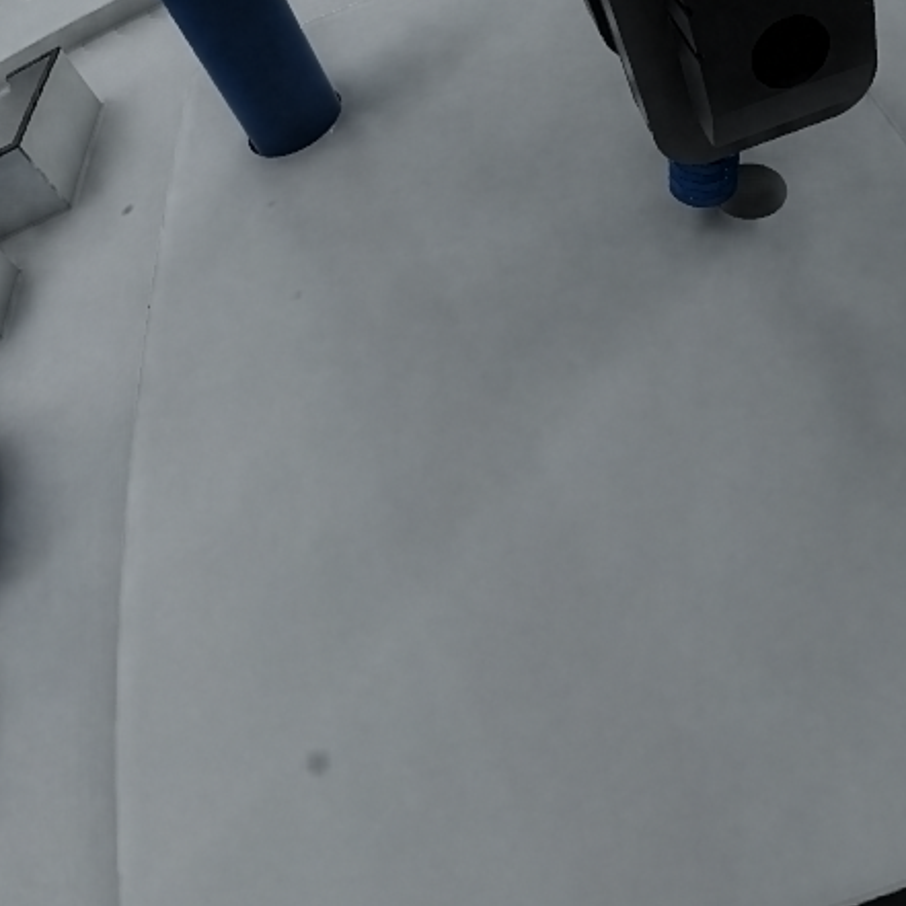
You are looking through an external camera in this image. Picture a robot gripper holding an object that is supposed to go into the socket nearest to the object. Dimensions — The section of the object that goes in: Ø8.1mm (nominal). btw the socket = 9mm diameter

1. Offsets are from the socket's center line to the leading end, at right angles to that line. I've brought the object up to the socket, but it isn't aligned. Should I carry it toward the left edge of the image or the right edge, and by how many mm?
The right edge, 5.5 mm

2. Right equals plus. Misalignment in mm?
-5.5 mm

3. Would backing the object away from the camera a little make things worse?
No

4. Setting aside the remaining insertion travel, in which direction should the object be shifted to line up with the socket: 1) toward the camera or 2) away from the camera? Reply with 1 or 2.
2

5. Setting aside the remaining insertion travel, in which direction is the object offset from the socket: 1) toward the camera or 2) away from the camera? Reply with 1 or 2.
1

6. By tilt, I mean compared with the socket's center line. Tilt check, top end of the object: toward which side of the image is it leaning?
Right
